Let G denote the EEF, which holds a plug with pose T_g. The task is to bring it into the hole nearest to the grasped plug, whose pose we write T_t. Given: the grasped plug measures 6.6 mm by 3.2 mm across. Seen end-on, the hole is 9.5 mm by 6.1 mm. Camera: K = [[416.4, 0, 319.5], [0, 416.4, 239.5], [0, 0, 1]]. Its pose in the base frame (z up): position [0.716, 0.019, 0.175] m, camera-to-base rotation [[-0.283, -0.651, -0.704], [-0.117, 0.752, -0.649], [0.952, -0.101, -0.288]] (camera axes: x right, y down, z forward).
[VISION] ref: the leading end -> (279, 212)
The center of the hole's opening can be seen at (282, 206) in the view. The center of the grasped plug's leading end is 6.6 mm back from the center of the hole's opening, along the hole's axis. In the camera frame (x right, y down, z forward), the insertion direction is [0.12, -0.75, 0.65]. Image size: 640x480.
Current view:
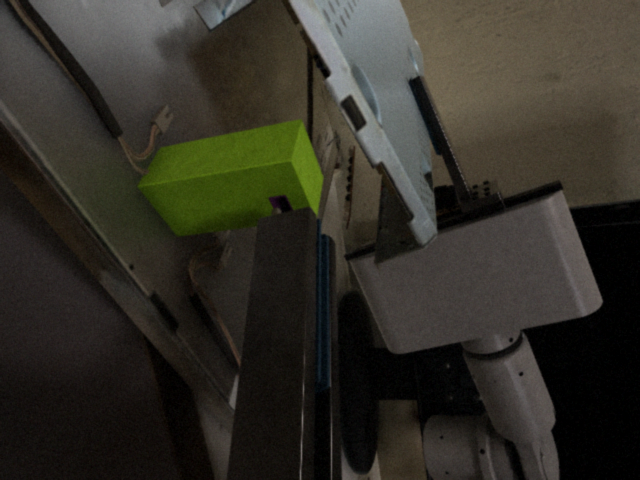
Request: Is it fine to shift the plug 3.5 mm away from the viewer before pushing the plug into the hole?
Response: Not yet. Swing the plug's rear end 4° to the left and 7° toward the viewer, pivoting on its leading end. Twist it 16° clockwise, as seen from its rear end. Then make that move, and slide it straight in.
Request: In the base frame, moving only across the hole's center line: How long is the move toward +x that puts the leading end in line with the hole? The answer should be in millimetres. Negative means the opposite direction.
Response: -3.1
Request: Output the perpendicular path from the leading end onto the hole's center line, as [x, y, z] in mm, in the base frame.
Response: [-3.1, 0.0, -1.6]
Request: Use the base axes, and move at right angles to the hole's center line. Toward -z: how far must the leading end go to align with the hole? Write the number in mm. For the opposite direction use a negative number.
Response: +1.6
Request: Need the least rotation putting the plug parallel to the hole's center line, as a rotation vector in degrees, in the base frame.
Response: [1, 0, -8]
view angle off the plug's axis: 55°
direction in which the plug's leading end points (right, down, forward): [0.08, -0.84, 0.54]
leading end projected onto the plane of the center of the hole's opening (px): (283, 200)
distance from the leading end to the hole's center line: 3.5 mm
